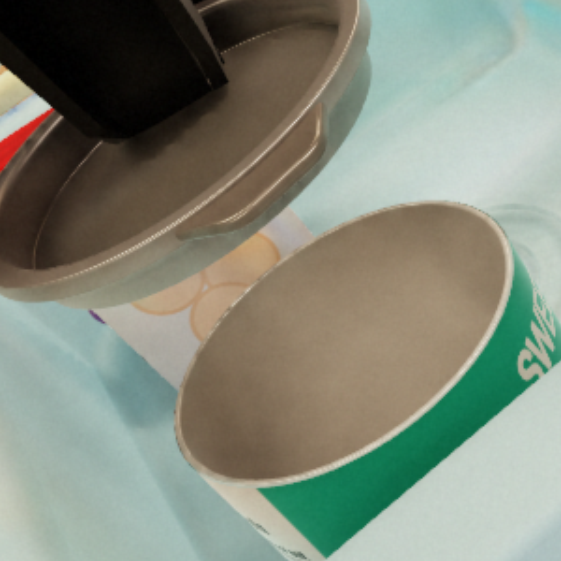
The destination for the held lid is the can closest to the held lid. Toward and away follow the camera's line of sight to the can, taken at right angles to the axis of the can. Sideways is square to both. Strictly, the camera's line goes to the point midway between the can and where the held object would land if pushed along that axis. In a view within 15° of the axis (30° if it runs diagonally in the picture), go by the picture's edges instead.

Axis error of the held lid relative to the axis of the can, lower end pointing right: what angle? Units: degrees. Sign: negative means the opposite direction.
3
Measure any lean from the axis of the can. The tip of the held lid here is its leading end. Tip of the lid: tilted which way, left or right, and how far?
3° to the right
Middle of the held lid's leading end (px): (204, 160)
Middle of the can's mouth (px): (339, 328)
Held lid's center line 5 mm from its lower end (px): (180, 133)
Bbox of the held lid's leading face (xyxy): [41, 31, 373, 311]
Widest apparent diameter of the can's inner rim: 378 px
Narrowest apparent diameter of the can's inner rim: 200 px
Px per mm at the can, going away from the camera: 3.4
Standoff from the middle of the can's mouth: 0.035 m
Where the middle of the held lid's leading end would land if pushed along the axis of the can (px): (338, 327)
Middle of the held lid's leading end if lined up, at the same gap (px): (205, 161)
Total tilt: 3°
